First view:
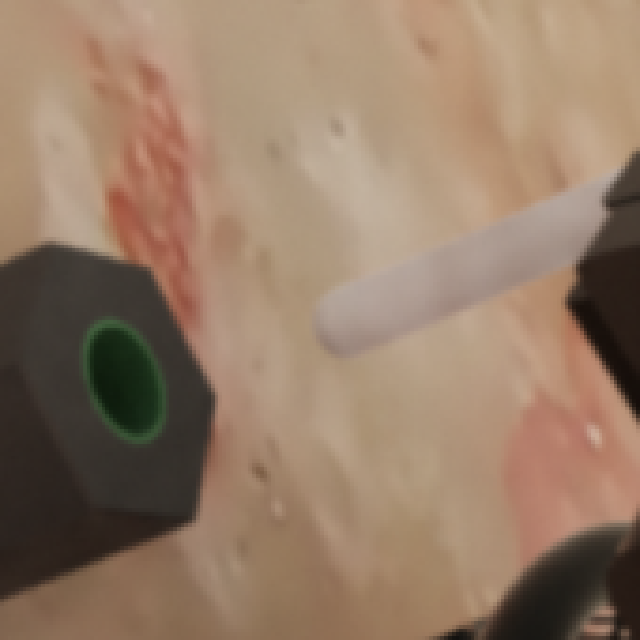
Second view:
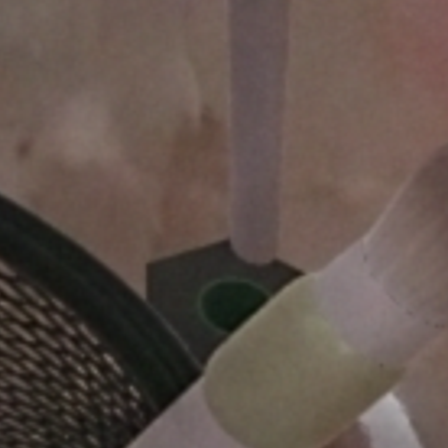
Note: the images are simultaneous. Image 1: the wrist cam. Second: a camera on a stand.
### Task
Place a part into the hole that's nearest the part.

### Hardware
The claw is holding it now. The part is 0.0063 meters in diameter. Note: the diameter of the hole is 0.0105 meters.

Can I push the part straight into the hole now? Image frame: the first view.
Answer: No. Shift the part 3.2 mm toward the top of the picture and 2.6 mm nearer to the camera. Then guide it straight in.
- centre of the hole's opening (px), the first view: (125,380)
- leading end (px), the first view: (319,334)
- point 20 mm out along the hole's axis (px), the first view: (300,303)
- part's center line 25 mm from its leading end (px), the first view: (556,233)
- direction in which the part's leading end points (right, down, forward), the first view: [-0.83, 0.42, 0.38]
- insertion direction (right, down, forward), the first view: [-0.83, 0.42, 0.37]
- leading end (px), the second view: (255,254)
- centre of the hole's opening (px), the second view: (238,307)
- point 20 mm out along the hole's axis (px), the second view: (238,228)
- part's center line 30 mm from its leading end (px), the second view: (258,89)
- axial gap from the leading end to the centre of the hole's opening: 19.1 mm
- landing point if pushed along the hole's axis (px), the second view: (253,326)
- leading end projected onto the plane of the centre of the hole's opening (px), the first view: (152,406)
